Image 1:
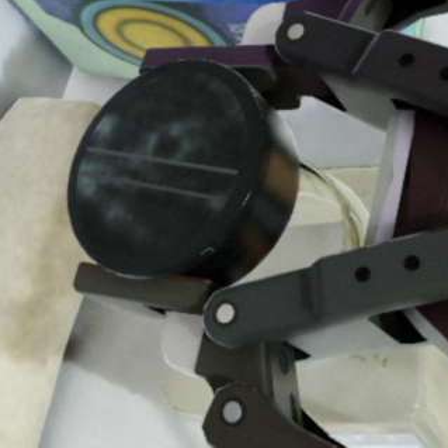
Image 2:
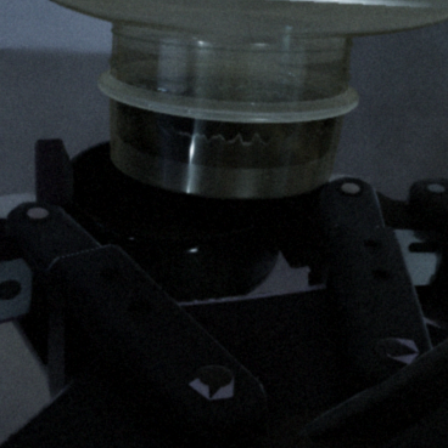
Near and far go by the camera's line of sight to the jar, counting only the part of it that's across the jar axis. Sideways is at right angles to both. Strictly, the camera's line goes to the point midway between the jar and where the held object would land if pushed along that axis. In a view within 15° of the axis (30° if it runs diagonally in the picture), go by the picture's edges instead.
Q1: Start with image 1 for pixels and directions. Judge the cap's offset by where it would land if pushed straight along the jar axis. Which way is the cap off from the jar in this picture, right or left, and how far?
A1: Left, 2.0 mm
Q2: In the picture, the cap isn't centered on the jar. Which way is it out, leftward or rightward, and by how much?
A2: Leftward, 2.0 mm
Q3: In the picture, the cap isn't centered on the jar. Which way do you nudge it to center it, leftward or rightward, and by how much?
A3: Rightward, 2.0 mm
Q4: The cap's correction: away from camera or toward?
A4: Toward the camera.
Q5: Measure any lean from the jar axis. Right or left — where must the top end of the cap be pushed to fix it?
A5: It must be pushed to the right.
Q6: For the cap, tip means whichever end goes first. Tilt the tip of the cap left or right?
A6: Left
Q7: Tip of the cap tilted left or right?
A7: Right
